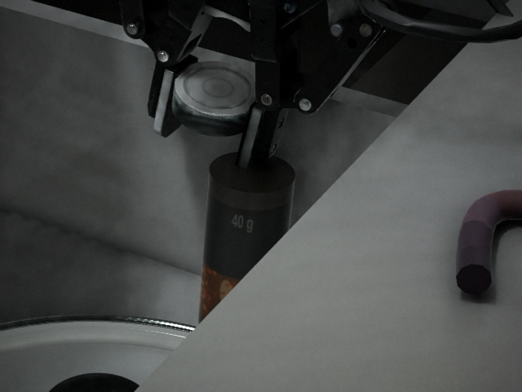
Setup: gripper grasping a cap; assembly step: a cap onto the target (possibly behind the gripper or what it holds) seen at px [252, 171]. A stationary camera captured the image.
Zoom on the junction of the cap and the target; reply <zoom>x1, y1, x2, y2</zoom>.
<zoom>60, 0, 340, 280</zoom>
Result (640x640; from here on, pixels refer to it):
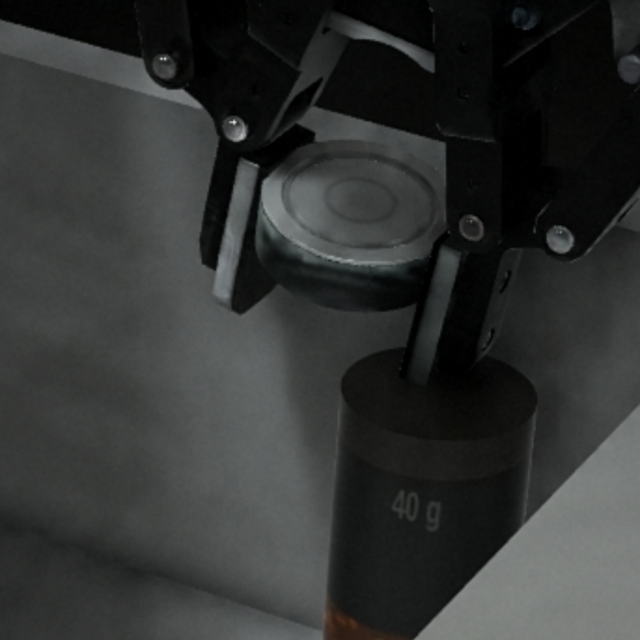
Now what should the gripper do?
Swing the cap's upper end 3.3° left and 12.2° away from the camera, pivoting on its leading end. Move the cap 19.9 mm right and 18.2 mm toward the camera. Then guide it straight on.
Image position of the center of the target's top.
(438, 391)
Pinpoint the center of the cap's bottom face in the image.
(353, 249)
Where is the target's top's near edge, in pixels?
(436, 440)
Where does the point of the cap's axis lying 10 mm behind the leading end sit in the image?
(359, 210)
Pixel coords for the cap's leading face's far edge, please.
(360, 189)
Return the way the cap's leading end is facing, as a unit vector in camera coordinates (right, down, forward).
[-0.14, 0.74, 0.66]
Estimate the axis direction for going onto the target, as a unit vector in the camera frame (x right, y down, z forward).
[-0.09, 0.87, 0.49]
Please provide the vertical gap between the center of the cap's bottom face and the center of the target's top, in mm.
21.6 mm
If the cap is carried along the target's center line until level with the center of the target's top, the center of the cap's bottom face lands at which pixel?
(346, 342)
